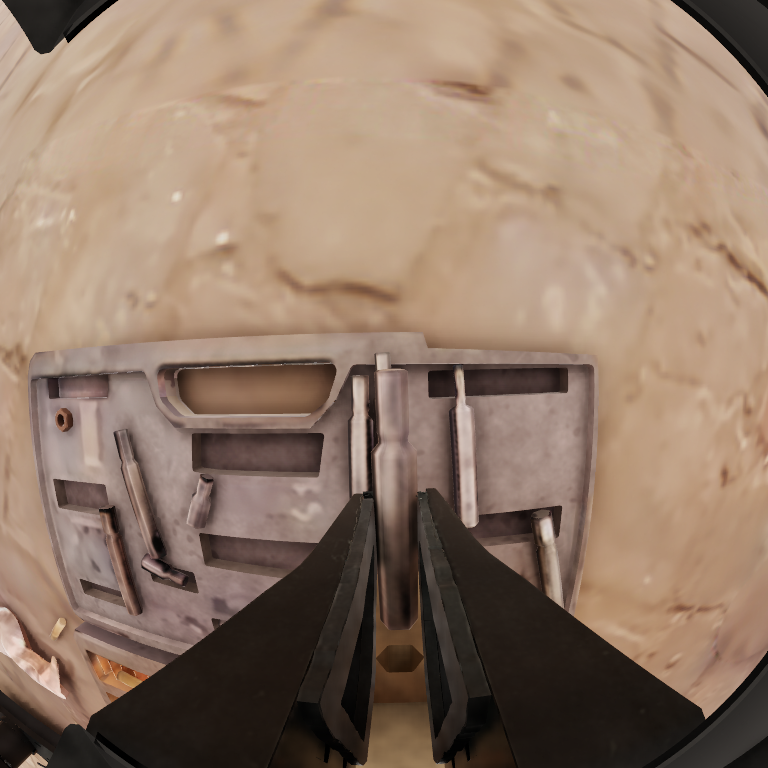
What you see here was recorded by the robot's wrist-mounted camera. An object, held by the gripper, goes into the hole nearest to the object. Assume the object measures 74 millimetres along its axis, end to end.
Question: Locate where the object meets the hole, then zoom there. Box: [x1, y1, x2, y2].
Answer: [330, 470, 580, 720]
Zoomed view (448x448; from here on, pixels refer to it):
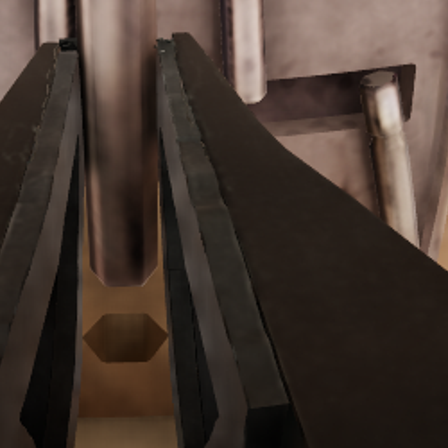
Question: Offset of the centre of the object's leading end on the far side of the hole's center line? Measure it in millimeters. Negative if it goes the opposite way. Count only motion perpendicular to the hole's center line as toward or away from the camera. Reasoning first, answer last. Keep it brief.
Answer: Leading end at x=124, y=271, hole at x=125, y=337
Gap along the axis ≈ 16.3 mm
Pushed straight in, it lands at x=125, y=338
Its miss has a component of 1.1 px to the near side
Scale that way ≈ 3.56 px/mm
Offset = 1.1 / 3.56 = 0.3 mm
Answer: -0.3
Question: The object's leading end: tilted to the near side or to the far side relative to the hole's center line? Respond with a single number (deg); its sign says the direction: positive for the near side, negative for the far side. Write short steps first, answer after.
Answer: If it were straight, the object would be seen about 52° from end-on
It's seen about 48° from end-on
Its rear end leans 52 - 48 = 4° to the near side, so its leading end points to the far side
Answer: -4
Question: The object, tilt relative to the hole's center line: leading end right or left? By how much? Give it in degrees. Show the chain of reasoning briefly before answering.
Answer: Leading end at x=124, y=271
30 mm back along its center line: x=119, y=121
If it were straight, that would be at x=119, y=114
The difference has a component of 0.3 px left
At about 6.76 px/mm, that's 0.3 / 6.76 = 0.0 mm
Its rear end leans asin(0.0 / 30) = 0° that way
Answer: 0°
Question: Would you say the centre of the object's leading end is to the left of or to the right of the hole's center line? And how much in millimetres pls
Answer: right, 0.1 mm
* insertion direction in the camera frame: [0.04, 1.00, 0.03]
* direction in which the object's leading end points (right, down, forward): [0.04, 0.99, 0.10]
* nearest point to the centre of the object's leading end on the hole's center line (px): x=123, y=269
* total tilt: 4°
